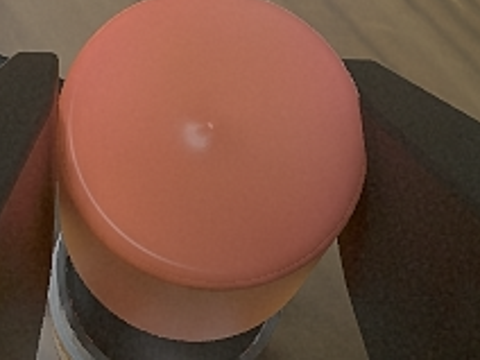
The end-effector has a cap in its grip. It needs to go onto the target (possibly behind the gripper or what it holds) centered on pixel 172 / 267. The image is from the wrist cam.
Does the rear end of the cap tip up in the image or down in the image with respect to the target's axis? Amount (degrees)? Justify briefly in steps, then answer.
Bottom at (190, 203)
20 mm back along its center line: (207, 142)
If it were straight, that would be at (213, 164)
The difference has a component of 22.4 px up in the image
At about 11.3 px/mm, that's 22.4 / 11.3 = 2.0 mm
Its rear end leans asin(2.0 / 20) = 6° that way, so its bottom points down in the image
So: up, 6°

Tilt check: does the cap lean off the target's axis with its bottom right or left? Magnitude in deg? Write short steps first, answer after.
Bottom at (190, 203)
20 mm back along its center line: (207, 142)
If it were straight, that would be at (213, 164)
The difference has a component of 5.1 px left
At about 11.27 px/mm, that's 5.1 / 11.27 = 0.5 mm
Its rear end leans asin(0.5 / 20) = 1° that way, so its bottom points right
So: right, 1°

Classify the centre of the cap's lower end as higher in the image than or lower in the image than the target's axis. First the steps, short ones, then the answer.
Bottom at (190, 203), target at (172, 267)
Gap along the axis ≈ 4.3 mm
Pushed straight on, it lands at (186, 210)
Its miss has a component of 56.9 px up in the image
Scale that way ≈ 9.62 px/mm
Offset = 56.9 / 9.62 = 5.9 mm
So: higher

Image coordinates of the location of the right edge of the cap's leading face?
(320, 203)

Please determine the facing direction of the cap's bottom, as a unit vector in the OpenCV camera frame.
[-0.01, 0.49, 0.87]
